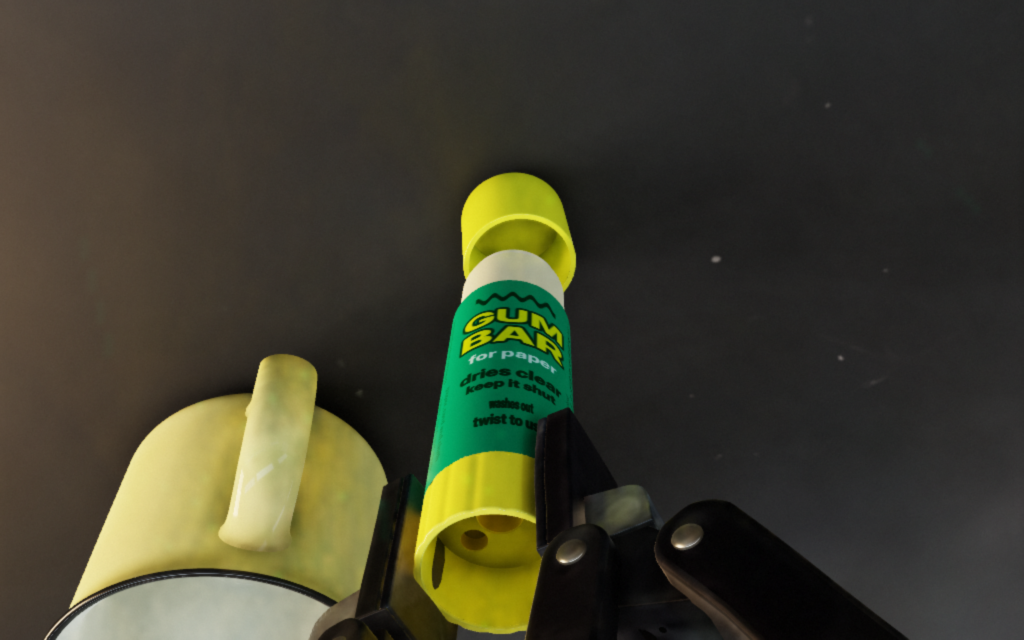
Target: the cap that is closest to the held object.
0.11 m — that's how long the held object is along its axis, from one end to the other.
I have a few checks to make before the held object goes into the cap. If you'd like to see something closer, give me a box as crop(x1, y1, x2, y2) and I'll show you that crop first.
crop(290, 160, 710, 580)
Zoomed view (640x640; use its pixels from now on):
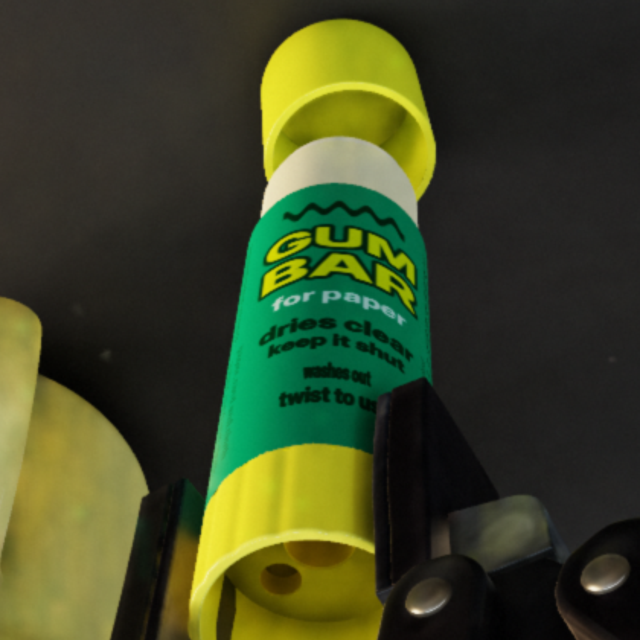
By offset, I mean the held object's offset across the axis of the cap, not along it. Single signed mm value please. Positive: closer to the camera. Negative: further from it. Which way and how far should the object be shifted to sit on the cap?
5
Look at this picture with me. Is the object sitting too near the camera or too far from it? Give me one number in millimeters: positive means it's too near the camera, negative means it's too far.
-5 mm
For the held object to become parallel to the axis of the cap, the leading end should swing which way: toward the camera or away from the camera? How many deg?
toward, 4°
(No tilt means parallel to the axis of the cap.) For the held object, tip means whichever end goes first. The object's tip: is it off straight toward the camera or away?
Away, by 4°.
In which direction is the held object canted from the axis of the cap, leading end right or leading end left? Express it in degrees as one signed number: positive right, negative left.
5
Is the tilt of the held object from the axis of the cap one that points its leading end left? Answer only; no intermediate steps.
no
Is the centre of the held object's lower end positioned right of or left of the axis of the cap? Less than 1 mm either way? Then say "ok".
left
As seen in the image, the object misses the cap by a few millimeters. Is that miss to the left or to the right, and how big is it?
To the left, 3 mm
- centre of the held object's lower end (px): (340, 197)
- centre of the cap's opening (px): (350, 159)
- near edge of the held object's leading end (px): (331, 134)
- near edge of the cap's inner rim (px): (340, 90)
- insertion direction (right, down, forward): [-0.07, -0.53, 0.85]
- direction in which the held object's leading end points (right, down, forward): [0.03, -0.48, 0.88]
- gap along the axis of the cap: 4 mm
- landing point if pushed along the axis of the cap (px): (339, 187)
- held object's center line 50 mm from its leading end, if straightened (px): (363, 365)
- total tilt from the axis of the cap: 6°
